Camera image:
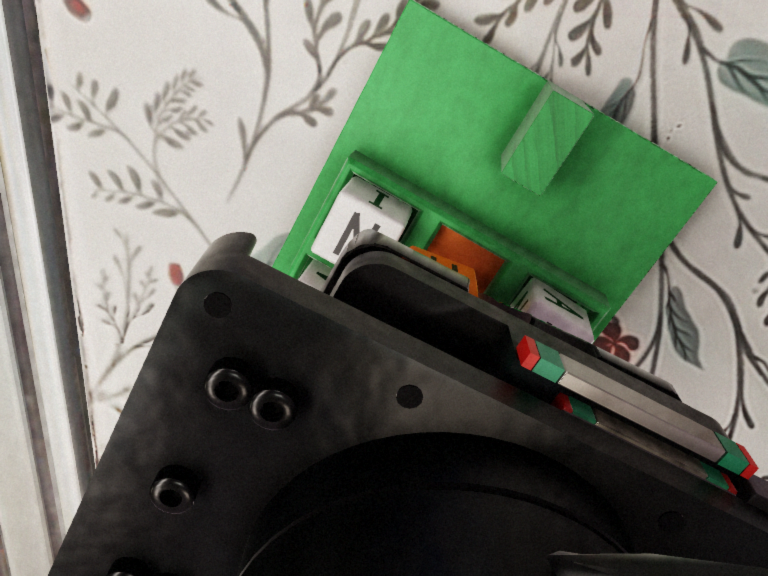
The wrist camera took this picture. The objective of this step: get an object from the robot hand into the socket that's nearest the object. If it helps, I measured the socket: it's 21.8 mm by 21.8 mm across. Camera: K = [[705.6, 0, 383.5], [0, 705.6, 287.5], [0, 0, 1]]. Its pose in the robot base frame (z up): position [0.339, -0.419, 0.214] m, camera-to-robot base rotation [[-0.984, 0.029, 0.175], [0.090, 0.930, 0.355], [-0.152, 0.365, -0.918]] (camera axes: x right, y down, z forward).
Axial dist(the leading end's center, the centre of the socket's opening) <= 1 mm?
No
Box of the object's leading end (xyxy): [384, 243, 476, 325]
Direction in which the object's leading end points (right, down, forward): [0.05, -0.44, 0.90]
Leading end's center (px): x=429, y=285
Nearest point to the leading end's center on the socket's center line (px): x=453, y=284
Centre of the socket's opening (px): x=455, y=275
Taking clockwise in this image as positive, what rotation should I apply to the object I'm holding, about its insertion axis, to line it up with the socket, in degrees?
+7°
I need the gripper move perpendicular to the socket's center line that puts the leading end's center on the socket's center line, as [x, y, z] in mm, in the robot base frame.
[-6.8, 0.0, 0.0]
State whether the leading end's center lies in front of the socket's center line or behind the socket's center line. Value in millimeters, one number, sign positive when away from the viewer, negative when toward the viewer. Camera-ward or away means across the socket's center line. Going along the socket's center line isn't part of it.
+1.7
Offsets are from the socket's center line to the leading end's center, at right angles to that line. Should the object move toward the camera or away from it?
toward
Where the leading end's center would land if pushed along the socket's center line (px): x=432, y=275
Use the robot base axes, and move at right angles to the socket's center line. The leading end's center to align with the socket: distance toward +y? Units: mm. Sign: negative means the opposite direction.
0.0
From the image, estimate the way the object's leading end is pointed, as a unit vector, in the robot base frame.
[0.09, -0.08, -0.99]
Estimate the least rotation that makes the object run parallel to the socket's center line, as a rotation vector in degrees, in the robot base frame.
[5, 5, 0]
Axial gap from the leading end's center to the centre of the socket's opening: 7.9 mm
